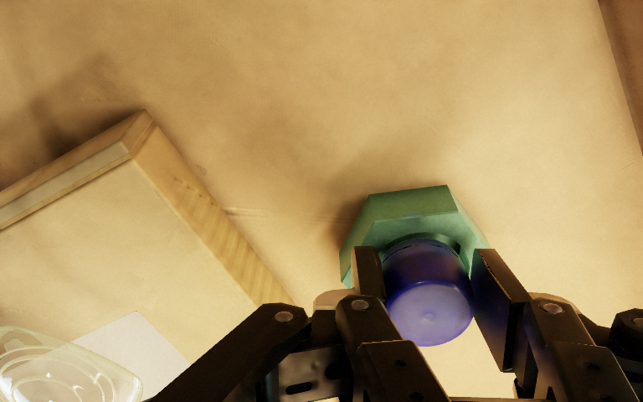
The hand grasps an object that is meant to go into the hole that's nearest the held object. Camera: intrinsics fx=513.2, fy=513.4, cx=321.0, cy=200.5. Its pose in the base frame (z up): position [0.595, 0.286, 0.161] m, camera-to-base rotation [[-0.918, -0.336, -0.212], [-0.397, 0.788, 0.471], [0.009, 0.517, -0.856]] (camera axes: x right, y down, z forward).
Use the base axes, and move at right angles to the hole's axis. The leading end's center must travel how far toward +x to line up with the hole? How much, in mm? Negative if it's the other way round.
-2
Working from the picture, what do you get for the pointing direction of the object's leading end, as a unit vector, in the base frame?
[-0.03, 0.00, -1.00]
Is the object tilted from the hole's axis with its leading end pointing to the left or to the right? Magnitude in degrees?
Right, 1.1 degrees
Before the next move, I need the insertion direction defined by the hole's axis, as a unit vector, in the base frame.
[0.00, 0.00, -1.00]
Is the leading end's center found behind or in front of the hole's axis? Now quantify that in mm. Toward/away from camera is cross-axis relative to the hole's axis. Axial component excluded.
In front, 2 mm
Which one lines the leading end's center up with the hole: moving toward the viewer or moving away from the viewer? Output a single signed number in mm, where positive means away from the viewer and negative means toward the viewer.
+2
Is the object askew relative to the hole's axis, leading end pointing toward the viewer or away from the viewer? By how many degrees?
Away, 0.9 degrees
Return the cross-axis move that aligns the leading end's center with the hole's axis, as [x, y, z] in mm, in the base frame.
[-1.6, 1.5, 0.0]
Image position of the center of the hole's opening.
[419, 273]
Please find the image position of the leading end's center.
[418, 272]
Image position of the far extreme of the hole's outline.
[428, 309]
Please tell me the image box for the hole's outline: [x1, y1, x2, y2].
[369, 232, 469, 310]
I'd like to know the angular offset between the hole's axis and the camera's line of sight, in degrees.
40.5 degrees
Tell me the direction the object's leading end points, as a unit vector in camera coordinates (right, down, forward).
[0.01, -0.51, 0.86]
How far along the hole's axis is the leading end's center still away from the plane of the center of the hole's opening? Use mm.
2 mm
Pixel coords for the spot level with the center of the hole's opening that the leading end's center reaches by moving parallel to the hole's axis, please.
[417, 268]
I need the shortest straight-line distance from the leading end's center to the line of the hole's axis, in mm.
2 mm
